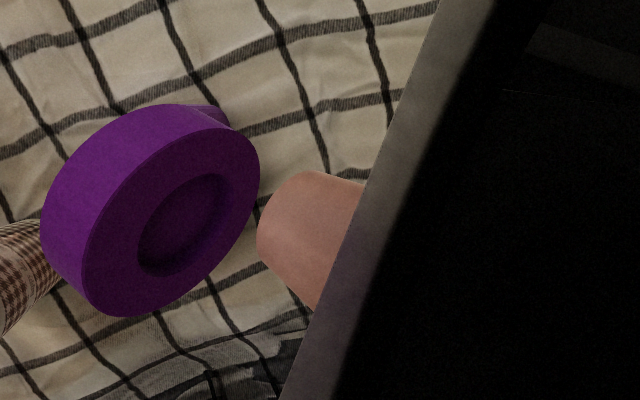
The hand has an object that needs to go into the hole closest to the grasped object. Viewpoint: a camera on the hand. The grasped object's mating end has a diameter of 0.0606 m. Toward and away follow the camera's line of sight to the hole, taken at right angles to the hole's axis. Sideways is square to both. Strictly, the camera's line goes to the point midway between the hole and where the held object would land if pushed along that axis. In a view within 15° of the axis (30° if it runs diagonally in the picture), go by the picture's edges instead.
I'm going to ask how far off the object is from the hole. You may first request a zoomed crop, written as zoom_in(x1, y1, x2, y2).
zoom_in(90, 70, 380, 360)
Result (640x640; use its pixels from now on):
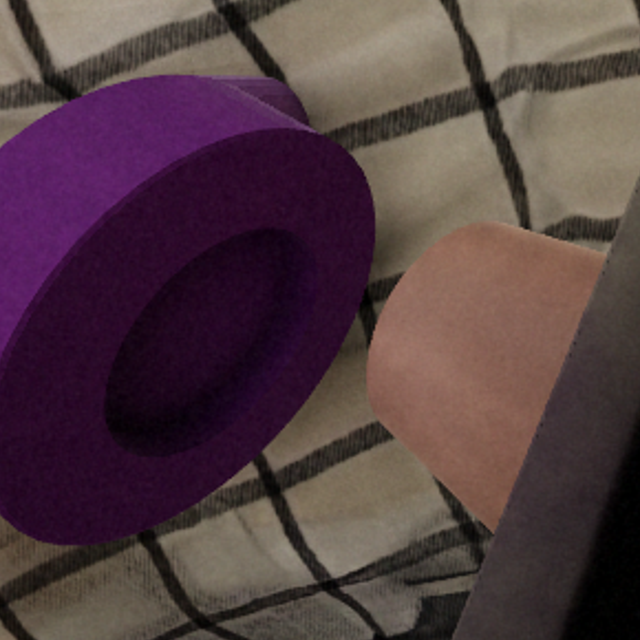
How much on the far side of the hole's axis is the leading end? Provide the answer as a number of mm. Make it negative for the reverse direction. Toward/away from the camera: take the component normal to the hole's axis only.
16
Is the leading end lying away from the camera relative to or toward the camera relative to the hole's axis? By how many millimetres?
Away, 16 mm
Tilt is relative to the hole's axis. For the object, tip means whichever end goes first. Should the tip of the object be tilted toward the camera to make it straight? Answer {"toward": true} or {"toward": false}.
{"toward": true}
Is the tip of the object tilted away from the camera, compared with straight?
Yes
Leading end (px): (455, 329)
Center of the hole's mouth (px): (224, 344)
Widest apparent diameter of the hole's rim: 275 px
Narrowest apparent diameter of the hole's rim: 147 px
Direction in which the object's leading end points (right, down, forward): [-0.73, -0.37, 0.57]
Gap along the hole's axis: 41 mm
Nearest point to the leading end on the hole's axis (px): (354, 436)
